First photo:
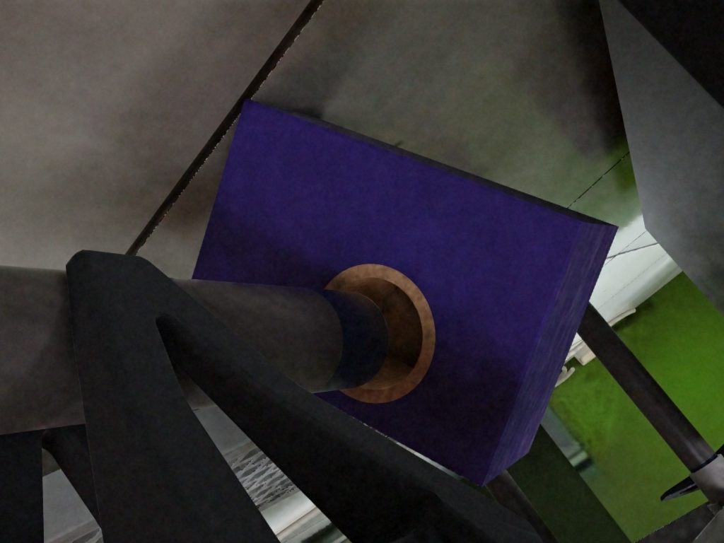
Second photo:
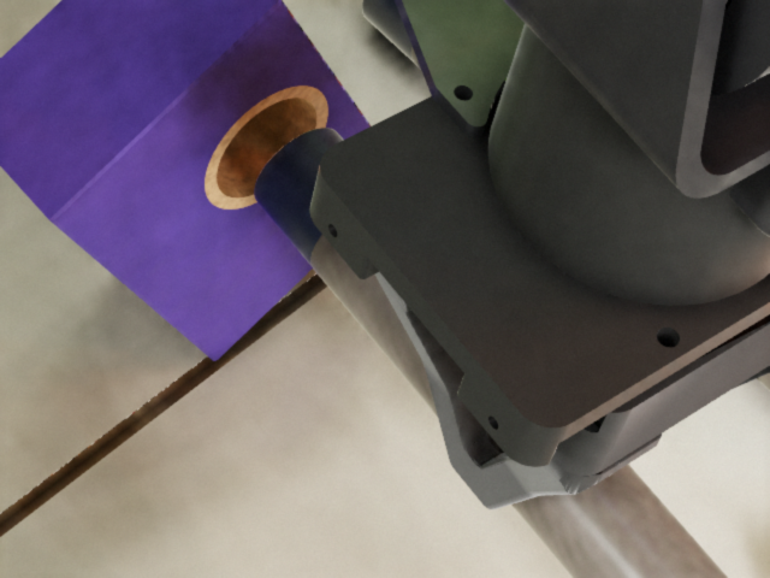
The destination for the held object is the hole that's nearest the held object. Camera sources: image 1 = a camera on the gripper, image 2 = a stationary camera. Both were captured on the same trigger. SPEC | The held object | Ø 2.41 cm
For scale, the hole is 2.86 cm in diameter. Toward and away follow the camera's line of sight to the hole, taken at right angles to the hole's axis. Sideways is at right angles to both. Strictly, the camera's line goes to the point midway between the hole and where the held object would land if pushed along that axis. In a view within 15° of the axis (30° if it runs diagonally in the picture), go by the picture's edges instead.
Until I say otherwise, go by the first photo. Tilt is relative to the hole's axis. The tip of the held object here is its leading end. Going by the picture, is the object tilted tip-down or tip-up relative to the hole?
tip-down
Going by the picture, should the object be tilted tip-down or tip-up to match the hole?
tip-up
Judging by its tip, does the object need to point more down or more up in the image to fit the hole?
up
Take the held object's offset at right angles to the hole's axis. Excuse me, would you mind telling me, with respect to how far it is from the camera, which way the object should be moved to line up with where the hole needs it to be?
Nearer the camera
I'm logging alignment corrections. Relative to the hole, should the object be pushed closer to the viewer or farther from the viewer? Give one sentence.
It should be pushed closer to the viewer.
